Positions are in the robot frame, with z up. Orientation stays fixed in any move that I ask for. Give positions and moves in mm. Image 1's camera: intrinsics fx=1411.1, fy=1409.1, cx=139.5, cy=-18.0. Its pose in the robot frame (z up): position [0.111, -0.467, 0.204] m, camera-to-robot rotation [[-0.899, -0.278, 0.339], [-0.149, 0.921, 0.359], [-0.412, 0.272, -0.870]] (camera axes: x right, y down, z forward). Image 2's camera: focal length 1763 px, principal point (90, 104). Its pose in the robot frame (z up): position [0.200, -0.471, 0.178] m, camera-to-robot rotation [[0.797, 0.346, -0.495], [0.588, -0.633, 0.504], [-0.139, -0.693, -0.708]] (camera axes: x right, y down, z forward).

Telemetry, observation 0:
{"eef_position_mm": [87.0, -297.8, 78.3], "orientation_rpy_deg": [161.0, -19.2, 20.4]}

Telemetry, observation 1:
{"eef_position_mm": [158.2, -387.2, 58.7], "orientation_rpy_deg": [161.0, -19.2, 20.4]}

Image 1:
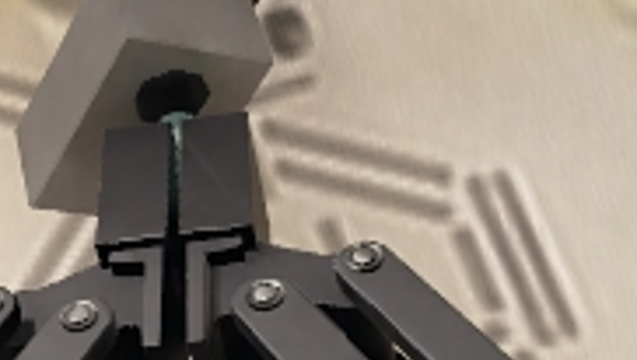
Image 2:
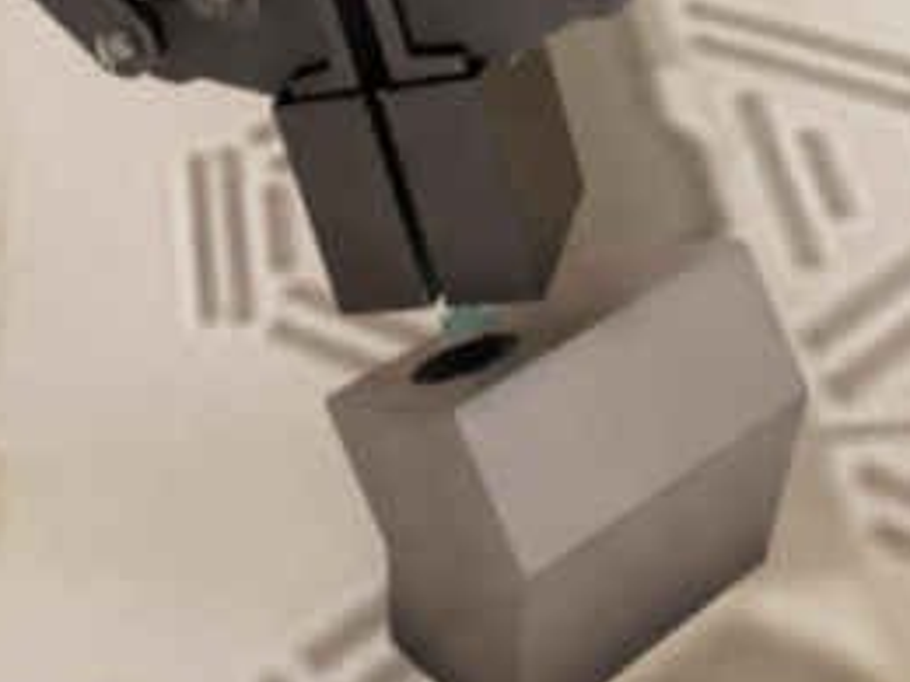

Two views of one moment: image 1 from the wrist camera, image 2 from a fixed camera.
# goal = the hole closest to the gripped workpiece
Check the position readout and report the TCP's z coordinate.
58.7

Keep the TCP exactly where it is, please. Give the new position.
[158.2, -387.2, 58.7]

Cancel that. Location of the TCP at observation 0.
[87.0, -297.8, 78.3]

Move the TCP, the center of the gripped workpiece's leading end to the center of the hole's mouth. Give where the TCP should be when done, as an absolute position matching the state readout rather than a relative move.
[159.1, -390.2, 59.3]
